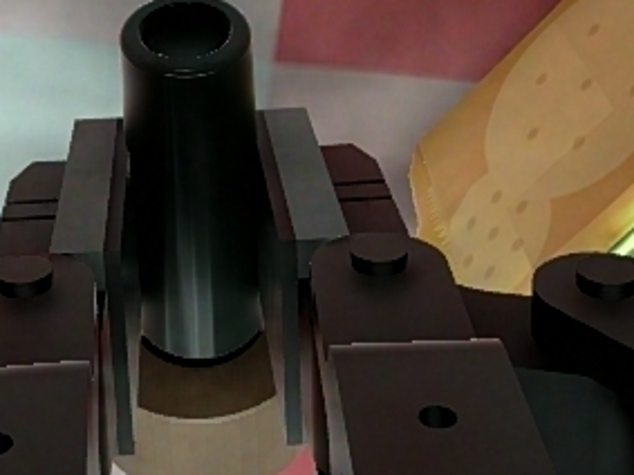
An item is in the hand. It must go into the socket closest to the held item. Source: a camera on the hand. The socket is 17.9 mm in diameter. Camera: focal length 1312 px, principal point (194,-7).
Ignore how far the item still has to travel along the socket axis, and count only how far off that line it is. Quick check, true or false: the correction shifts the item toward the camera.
False
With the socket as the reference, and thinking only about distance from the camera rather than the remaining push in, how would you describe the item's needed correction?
Further from the camera
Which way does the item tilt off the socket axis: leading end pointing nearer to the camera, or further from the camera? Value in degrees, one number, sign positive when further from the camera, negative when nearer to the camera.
-4
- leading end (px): (200,307)
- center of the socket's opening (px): (198,307)
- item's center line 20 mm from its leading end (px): (194,191)
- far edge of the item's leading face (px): (197,258)
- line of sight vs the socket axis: 36°
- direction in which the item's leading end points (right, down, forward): [0.04, 0.81, 0.59]
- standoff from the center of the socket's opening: 6 mm
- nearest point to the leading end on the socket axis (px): (196,277)
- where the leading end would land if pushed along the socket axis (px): (202,338)
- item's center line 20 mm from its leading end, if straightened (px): (193,201)
